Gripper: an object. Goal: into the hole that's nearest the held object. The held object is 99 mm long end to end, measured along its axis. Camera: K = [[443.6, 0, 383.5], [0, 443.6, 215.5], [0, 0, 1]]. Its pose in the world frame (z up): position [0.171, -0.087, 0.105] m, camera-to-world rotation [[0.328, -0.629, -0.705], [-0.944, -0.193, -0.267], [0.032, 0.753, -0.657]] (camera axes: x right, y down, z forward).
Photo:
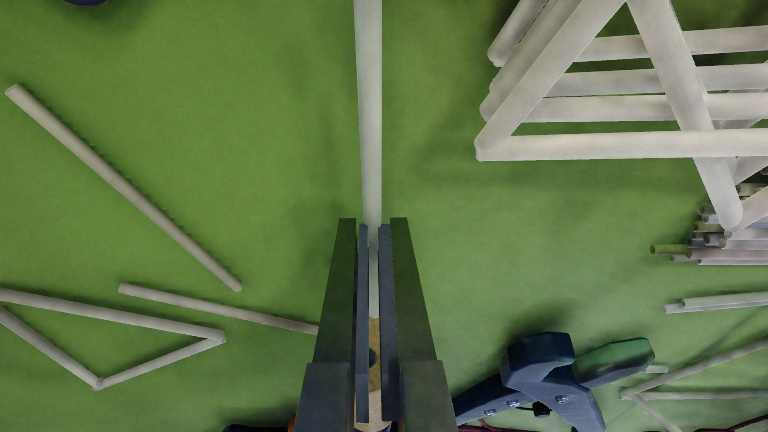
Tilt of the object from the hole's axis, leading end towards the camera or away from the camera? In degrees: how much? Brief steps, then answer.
If it were straight, the object would be seen about 29° from end-on
It's seen about 28° from end-on
Its back end leans 29 - 28 = 1° towards the camera, so its leading end points away from the camera
Answer: Away, 1°
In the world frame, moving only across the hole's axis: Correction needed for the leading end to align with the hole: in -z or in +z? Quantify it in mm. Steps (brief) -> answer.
Move right ≈ -4.3 mm, along [0.34, -0.94, -0.07]
Move away from the camera ≈ -6.4 mm, along [-0.02, 0.07, -1.00]
z: -4.3 × -0.07 + -6.4 × -1.0 = 6.7 mm
Answer: +z, 6.7 mm
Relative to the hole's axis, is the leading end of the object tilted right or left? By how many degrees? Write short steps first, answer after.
Leading end at [374, 313]
50 mm back along its center line: [372, 209]
If it were straight, that would be at [367, 207]
The difference has a component of 4.4 px right
At about 4.32 px/mm, that's 4.4 / 4.32 = 1.0 mm
Its back end leans asin(1.0 / 50) = 1° that way, so its leading end points left
Answer: Left, 1°
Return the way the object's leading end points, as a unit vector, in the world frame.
[-0.95, -0.32, -0.01]
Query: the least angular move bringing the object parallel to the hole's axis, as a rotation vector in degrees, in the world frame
[0, 1, 1]
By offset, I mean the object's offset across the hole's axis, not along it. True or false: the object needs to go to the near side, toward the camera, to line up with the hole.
True
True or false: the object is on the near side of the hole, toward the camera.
False
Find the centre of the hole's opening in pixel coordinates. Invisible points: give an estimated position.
[365, 358]
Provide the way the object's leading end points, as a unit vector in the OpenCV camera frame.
[-0.01, 0.65, 0.76]
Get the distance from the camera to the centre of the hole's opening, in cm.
15.7 cm
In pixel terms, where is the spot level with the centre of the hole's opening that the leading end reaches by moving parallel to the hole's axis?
[376, 339]
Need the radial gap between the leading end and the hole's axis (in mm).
7.7 mm
